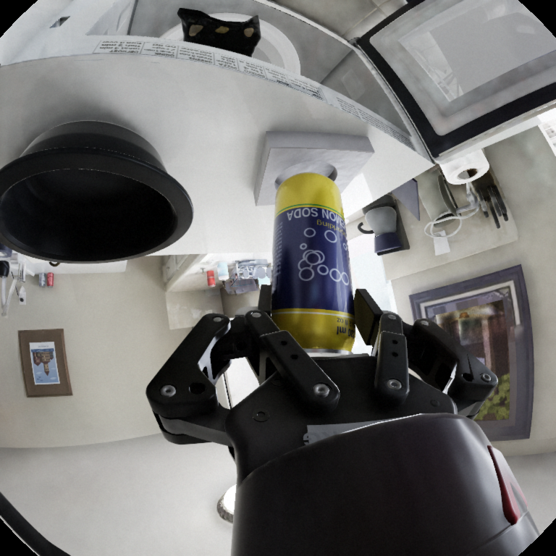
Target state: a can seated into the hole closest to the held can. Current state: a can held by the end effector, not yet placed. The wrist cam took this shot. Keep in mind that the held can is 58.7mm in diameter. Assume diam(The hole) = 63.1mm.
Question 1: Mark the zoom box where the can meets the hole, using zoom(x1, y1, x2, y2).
zoom(160, 90, 450, 380)
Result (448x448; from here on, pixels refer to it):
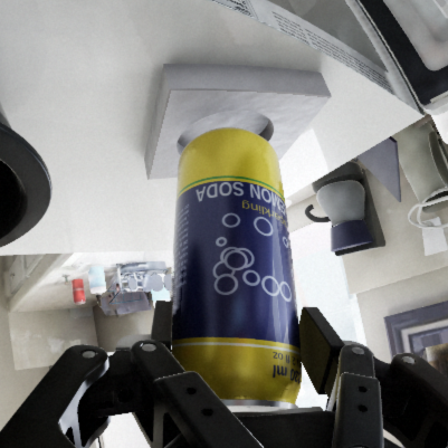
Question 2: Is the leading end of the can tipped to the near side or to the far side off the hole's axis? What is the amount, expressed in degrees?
far side, 18 deg
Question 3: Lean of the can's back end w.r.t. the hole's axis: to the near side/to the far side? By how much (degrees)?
near side, 18 deg
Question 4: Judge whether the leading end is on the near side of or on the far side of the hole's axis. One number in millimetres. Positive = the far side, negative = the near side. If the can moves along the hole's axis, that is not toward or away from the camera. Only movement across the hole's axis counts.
-10
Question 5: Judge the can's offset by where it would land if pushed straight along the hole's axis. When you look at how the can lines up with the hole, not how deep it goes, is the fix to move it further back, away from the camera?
Yes
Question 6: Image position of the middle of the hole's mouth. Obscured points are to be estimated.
(225, 139)
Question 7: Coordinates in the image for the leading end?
(228, 158)
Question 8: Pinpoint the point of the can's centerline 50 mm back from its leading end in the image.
(231, 226)
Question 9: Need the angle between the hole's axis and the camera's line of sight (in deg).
59 deg
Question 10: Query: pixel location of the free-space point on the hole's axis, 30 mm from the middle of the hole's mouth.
(236, 180)
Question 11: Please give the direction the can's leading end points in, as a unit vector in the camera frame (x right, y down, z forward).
[0.04, -0.90, 0.44]
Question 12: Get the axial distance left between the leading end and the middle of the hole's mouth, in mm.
19 mm
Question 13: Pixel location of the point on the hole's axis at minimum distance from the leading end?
(232, 164)
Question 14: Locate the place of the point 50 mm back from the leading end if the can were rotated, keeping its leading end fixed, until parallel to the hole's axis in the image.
(247, 236)
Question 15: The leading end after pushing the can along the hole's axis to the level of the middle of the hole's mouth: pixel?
(221, 132)
